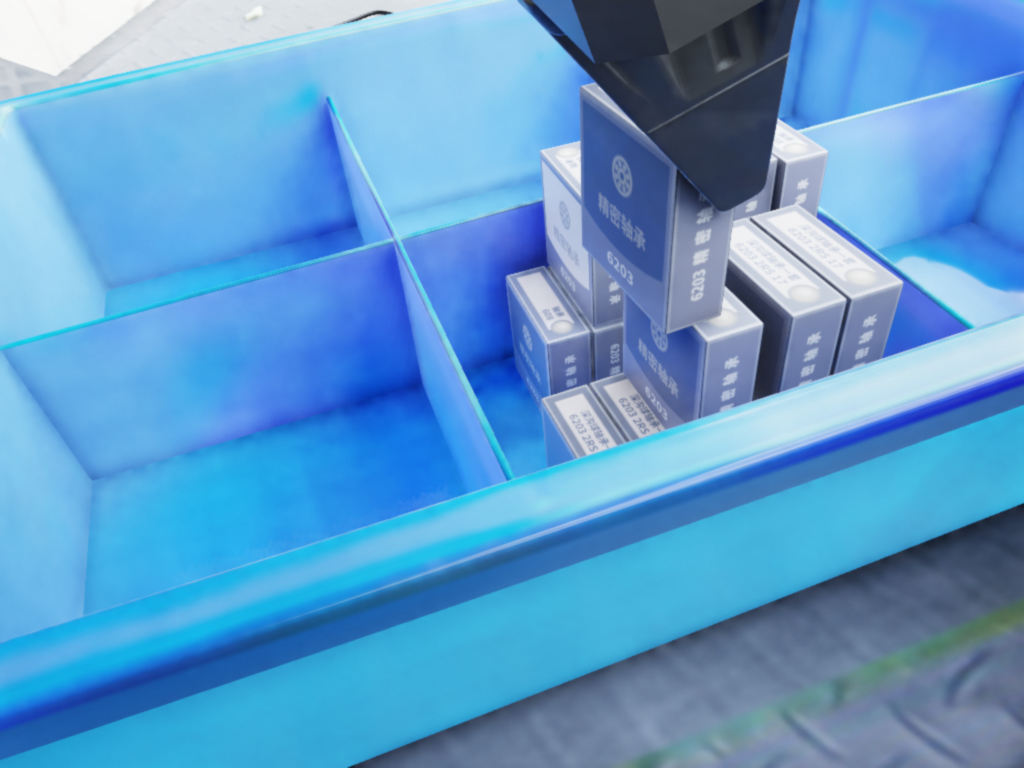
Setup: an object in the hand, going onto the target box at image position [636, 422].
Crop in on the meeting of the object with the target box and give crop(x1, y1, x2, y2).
crop(320, 80, 860, 620)
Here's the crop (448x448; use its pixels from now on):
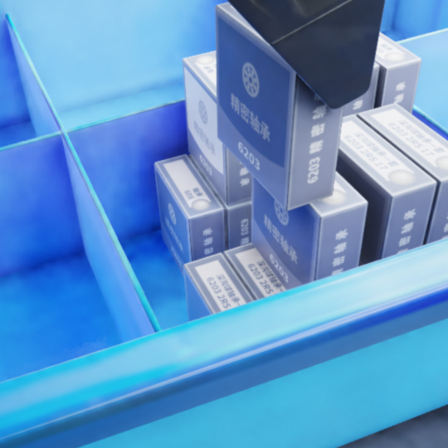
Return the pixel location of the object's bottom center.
[271, 165]
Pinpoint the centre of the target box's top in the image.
[262, 284]
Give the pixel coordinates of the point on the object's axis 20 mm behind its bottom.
[273, 109]
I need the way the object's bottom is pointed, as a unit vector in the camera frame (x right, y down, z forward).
[0.07, 0.74, 0.67]
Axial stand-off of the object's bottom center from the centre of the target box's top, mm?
45.9 mm
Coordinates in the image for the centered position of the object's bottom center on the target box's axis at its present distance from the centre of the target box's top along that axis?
[264, 178]
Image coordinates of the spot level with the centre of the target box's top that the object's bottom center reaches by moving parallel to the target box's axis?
[268, 270]
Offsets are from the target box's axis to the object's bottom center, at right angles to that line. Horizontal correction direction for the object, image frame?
left
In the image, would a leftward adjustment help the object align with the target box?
Yes
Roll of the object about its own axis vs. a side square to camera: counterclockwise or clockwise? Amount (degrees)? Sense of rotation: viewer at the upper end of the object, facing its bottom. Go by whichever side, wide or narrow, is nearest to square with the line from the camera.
counterclockwise, 31 degrees
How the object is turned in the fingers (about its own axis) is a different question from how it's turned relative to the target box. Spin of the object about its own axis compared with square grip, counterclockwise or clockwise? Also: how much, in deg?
counterclockwise, 7 degrees
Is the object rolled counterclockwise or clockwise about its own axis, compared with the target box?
counterclockwise
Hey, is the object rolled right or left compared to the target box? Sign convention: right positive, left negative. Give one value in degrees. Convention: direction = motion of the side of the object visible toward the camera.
3
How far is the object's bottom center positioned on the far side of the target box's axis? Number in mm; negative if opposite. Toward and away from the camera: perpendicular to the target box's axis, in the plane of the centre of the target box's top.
7.3
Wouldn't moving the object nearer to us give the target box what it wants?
Yes
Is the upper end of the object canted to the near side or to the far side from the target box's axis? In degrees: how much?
near side, 1 degree
